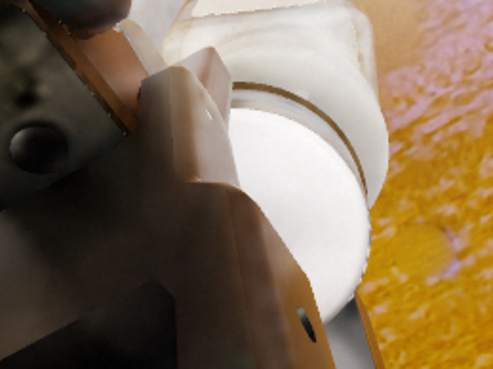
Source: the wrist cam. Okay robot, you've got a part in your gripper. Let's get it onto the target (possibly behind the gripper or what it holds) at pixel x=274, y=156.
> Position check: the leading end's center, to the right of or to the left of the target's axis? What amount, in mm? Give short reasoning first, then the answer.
Leading end at (241, 202), target at (274, 156)
Gap along the axis ≈ 2.4 mm
Pushed straight on, it lands at (241, 195)
Its miss has a component of 30.0 px to the left
Scale that way ≈ 5.64 px/mm
Offset = 30.0 / 5.64 = 5.3 mm
Answer: 5.3 mm left
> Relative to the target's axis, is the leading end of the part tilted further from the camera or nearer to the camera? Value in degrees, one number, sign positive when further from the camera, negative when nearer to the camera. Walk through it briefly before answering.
Leading end at (241, 202)
10 mm back along its center line: (238, 229)
If it were straight, that would be at (237, 233)
The difference has a component of 4.5 px nearer to the camera
At about 5.58 px/mm, that's 4.5 / 5.58 = 0.8 mm
Its tail end leans asin(0.8 / 10) = 5° that way, so its leading end points further from the camera
Answer: 5
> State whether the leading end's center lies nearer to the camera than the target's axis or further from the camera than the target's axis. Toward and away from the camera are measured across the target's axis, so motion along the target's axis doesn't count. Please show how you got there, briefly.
Leading end at (241, 202), target at (274, 156)
Gap along the axis ≈ 2.4 mm
Pushed straight on, it lands at (241, 195)
Its miss has a component of 40.6 px further from the camera
Scale that way ≈ 5.17 px/mm
Offset = 40.6 / 5.17 = 7.9 mm
Answer: further
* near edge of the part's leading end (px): (247, 80)
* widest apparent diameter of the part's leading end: 250 px
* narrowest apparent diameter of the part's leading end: 235 px
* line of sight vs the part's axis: 25°
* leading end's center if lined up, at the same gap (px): (274, 162)
